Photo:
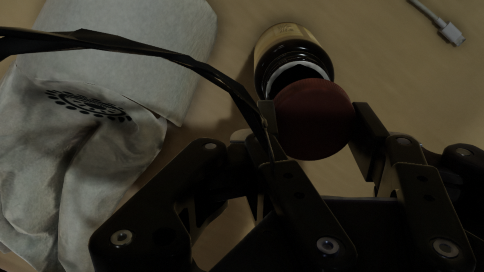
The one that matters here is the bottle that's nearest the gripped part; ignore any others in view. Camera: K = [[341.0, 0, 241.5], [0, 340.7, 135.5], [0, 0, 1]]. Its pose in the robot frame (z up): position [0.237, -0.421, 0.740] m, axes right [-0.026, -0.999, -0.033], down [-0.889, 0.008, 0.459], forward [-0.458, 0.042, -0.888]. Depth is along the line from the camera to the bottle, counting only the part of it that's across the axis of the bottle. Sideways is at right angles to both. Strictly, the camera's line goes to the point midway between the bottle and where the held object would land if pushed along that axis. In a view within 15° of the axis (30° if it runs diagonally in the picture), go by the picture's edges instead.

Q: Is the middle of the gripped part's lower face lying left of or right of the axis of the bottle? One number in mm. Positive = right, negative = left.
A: 1.6
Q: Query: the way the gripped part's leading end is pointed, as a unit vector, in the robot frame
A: [0.12, 0.00, -0.99]
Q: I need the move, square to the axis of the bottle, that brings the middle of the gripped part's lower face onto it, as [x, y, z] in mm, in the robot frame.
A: [5.9, 3.9, 0.0]
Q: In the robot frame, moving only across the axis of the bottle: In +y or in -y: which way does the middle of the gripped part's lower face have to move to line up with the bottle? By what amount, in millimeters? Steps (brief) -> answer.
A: Move right ≈ -1.6 mm, along [0.35, -0.94, 0.00]
Move away from the camera ≈ -6.9 mm, along [-0.94, -0.35, 0.00]
y: -1.6 × -0.94 + -6.9 × -0.35 = 3.9 mm
=> 3.9 mm +y
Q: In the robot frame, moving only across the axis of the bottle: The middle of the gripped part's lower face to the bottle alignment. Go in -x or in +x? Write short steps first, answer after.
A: Move right ≈ -1.6 mm, along [0.35, -0.94, 0.00]
Move away from the camera ≈ -6.9 mm, along [-0.94, -0.35, 0.00]
x: -1.6 × 0.35 + -6.9 × -0.94 = 5.9 mm
=> +x
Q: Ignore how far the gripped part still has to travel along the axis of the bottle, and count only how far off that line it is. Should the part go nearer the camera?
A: Yes
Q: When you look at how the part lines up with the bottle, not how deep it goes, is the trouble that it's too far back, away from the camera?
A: Yes
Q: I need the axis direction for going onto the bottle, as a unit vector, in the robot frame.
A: [0.00, 0.00, -1.00]
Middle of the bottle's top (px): (298, 93)
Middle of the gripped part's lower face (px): (309, 115)
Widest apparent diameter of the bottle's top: 67 px
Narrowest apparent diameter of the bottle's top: 61 px
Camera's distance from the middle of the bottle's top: 18.5 cm
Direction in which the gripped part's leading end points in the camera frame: [0.03, -0.56, 0.83]
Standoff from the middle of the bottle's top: 16.1 mm
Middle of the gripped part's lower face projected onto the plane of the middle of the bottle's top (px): (305, 103)
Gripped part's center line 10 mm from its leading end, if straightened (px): (312, 124)
